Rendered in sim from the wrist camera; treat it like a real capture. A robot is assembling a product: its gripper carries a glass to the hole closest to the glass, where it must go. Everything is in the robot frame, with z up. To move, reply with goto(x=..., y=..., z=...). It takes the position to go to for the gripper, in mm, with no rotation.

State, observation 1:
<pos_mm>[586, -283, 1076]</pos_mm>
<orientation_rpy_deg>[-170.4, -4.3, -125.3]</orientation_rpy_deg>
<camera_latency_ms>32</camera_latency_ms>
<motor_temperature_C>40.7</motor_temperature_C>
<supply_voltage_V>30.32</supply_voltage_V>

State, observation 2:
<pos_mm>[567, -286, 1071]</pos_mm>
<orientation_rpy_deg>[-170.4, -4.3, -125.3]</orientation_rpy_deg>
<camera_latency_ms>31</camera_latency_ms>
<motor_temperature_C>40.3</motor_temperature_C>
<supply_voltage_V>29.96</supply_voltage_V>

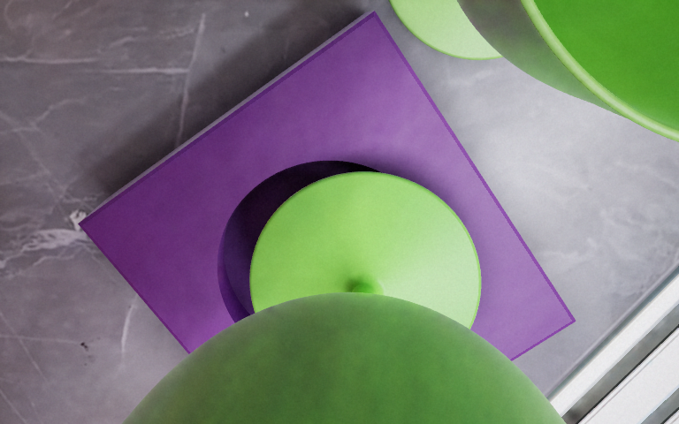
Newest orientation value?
[-170.4, -4.3, -125.3]
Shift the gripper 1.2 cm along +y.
goto(x=567, y=-274, z=1071)
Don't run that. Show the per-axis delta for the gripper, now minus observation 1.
[-19, -3, -5]
